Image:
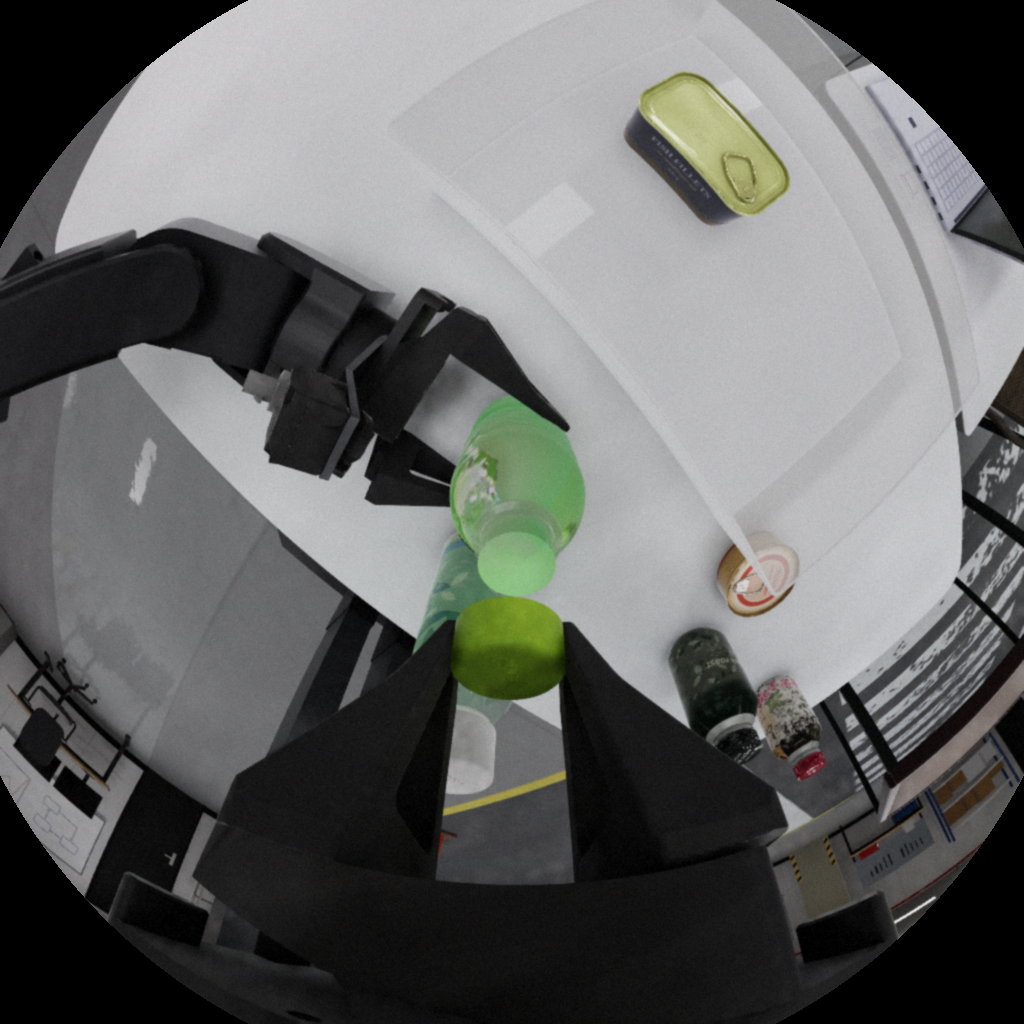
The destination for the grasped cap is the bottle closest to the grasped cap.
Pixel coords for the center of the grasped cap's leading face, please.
(509, 633)
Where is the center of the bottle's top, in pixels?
(516, 566)
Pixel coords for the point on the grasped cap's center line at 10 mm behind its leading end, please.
(508, 663)
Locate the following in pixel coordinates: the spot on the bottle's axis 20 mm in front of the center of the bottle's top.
(516, 605)
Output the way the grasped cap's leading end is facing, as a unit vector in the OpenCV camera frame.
[0.03, -0.56, 0.83]
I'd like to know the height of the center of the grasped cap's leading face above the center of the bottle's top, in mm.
27.2 mm
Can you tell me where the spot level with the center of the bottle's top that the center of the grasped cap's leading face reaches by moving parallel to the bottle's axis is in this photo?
(510, 576)
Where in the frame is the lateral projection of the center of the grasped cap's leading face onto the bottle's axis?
(516, 622)
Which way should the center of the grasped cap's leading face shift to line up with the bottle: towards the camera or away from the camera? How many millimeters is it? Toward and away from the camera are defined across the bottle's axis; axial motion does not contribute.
Towards, 4.3 mm
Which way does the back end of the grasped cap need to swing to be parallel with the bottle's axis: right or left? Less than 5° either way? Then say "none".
none
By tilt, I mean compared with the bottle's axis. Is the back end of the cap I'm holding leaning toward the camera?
No.
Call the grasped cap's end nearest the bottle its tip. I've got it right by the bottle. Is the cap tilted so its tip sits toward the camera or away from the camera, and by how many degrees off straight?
Tip toward the camera, 8°
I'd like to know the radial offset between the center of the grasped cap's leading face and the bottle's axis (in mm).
4.7 mm
